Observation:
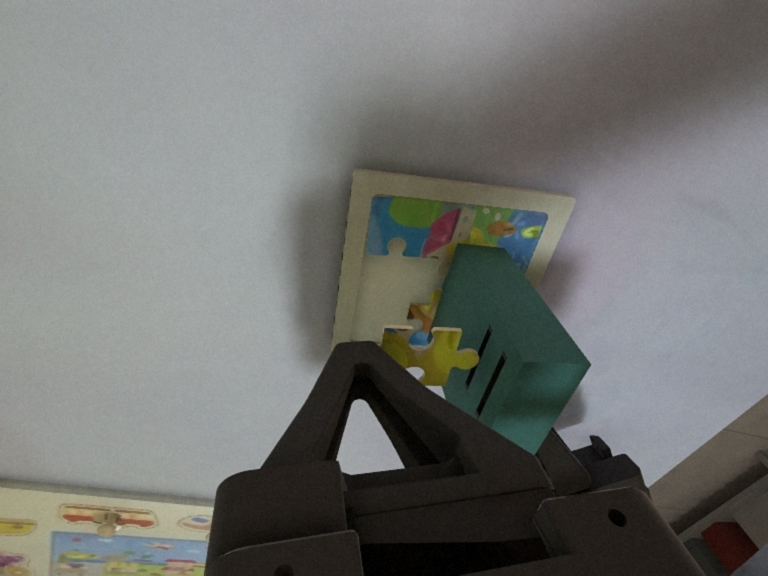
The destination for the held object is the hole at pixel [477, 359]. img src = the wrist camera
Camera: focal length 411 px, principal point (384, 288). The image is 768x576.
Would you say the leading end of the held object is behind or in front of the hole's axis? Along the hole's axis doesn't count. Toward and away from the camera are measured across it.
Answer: in front
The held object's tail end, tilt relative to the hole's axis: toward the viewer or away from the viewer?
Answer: away
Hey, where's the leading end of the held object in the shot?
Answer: (478, 359)
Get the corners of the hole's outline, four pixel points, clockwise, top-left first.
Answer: (488, 328), (491, 333), (468, 387), (465, 381)
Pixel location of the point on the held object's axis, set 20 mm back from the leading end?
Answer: (428, 357)
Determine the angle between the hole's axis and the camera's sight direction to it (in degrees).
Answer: 65
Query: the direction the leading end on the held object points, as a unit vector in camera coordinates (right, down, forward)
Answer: [0.99, 0.06, 0.15]
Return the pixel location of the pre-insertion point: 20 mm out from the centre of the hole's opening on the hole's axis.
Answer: (432, 356)
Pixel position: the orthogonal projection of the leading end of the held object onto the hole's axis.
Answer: (469, 358)
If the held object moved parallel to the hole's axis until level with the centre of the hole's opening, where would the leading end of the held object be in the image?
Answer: (487, 359)
